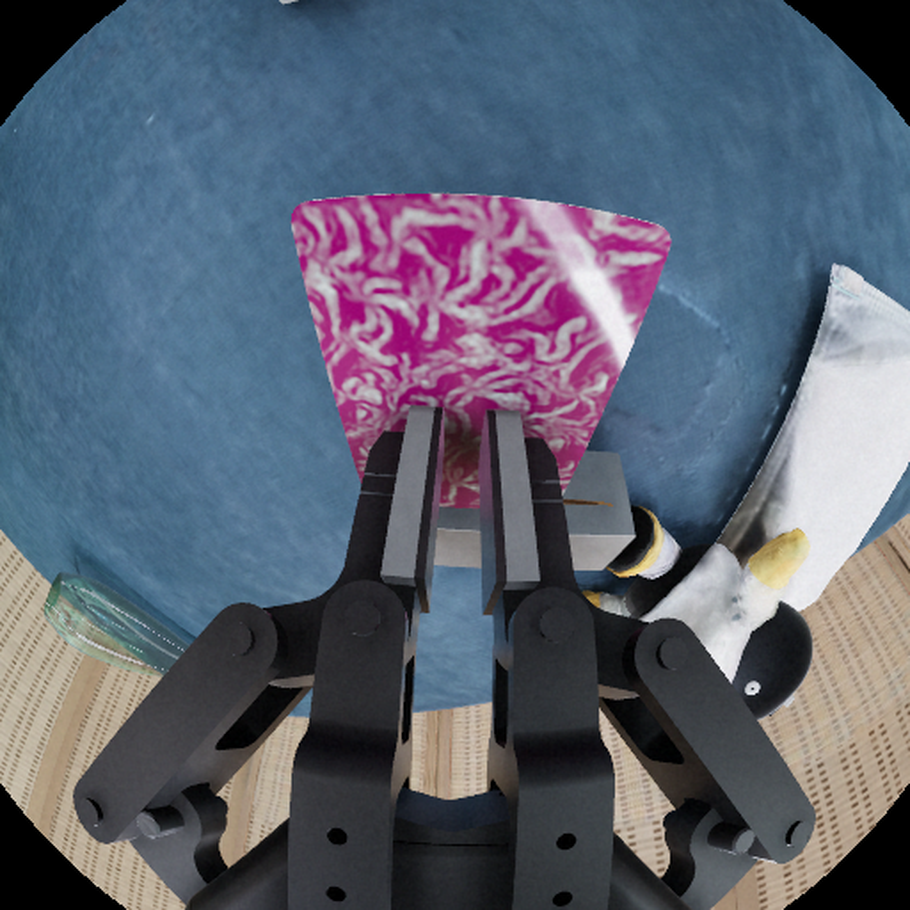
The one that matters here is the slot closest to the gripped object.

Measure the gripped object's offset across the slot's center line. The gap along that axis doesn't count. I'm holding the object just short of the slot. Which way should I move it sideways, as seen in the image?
Right.
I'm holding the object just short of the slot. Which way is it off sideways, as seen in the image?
Left.
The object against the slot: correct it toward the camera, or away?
away
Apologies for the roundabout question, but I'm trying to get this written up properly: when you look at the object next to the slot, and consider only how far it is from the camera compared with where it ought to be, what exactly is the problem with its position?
It's too close to the camera
